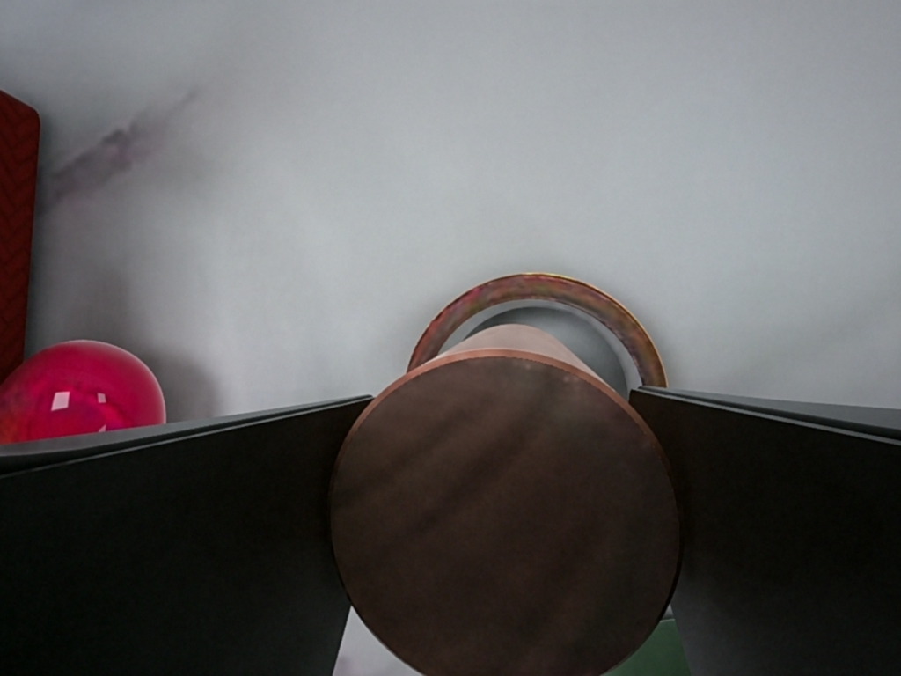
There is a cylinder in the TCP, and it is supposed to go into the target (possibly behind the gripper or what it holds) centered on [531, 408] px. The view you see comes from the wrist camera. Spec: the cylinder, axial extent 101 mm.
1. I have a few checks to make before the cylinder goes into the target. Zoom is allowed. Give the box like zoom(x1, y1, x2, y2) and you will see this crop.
zoom(280, 90, 800, 610)
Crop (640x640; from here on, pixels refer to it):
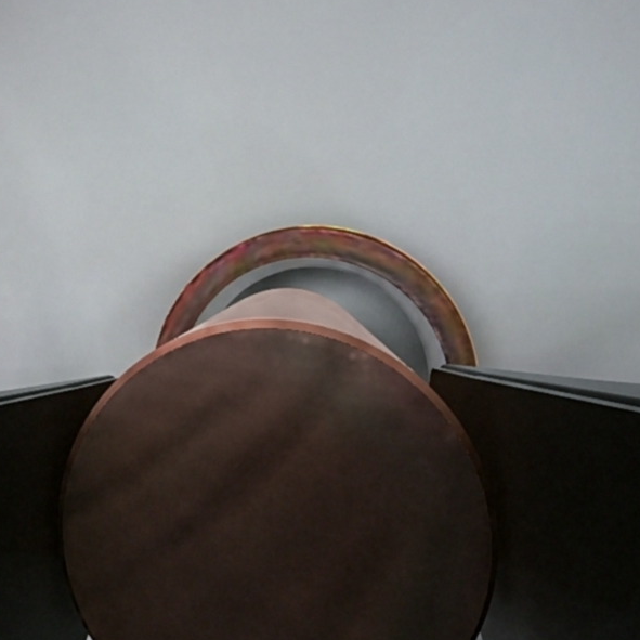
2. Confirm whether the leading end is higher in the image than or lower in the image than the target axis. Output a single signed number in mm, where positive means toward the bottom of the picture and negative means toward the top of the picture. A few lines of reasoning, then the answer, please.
Leading end at [286, 375], target at [309, 391]
Gap along the axis ≈ 27.6 mm
Pushed straight in, it lands at [290, 366]
Its miss has a component of 24.8 px toward the top of the picture
Scale that way ≈ 3.47 px/mm
Offset = 24.8 / 3.47 = 7.1 mm
Final answer: -7.1
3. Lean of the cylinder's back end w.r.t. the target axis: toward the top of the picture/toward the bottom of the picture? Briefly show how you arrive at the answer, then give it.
Leading end at [286, 375]
50 mm back along its center line: [278, 420]
If it were straight, that would be at [274, 400]
The difference has a component of 19.4 px toward the bottom of the picture
At about 5.8 px/mm, that's 19.4 / 5.8 = 3.3 mm
Its back end leans asin(3.3 / 50) = 4° that way, so its leading end points toward the top of the picture
Final answer: down
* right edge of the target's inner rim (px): [450, 394]
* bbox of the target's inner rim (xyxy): [179, 258, 449, 526]
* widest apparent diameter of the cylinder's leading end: 176 px
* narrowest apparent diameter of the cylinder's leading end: 171 px
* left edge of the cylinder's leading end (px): [200, 374]
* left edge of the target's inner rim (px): [176, 389]
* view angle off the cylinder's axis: 9°
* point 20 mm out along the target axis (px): [308, 400]
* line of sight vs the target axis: 6°
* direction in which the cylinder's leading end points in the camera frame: [0.14, -0.05, 0.99]
